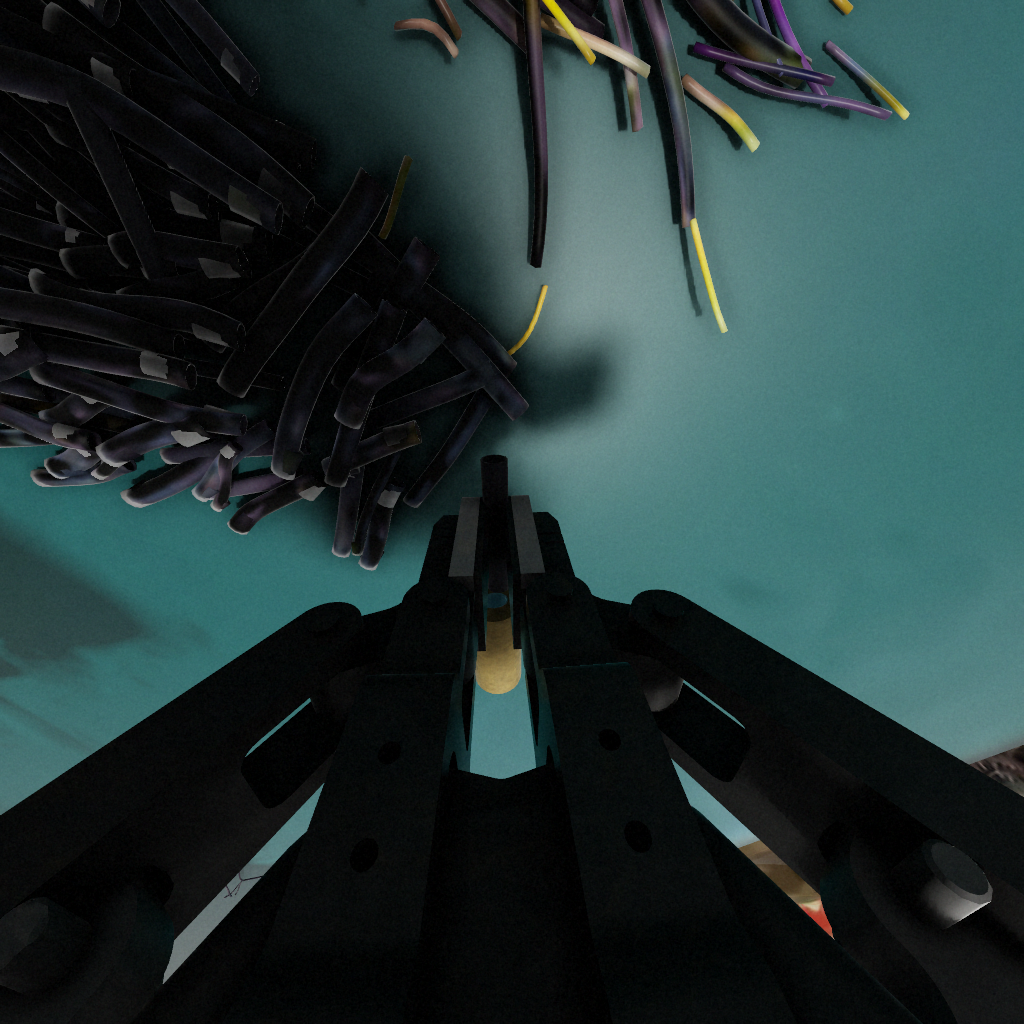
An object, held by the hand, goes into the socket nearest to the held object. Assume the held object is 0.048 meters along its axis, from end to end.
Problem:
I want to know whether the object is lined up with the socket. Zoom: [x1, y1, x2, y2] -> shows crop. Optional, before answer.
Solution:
[400, 470, 570, 640]
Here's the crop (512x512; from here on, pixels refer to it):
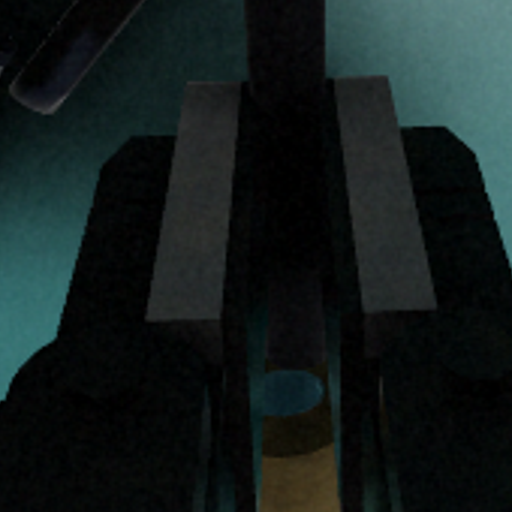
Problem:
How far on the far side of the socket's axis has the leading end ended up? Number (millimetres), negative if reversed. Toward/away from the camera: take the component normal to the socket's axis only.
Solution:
-2.2
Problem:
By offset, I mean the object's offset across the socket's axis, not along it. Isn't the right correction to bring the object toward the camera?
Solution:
No
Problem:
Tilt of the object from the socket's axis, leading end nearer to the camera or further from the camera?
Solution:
further
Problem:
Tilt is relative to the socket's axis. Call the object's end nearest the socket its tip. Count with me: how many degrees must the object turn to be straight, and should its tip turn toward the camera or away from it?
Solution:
3 degrees, toward the camera.
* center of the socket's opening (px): [283, 392]
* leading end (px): [296, 353]
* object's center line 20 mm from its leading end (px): [292, 217]
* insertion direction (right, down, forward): [0.01, 0.81, 0.58]
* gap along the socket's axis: 8.4 mm
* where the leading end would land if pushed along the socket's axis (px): [299, 406]
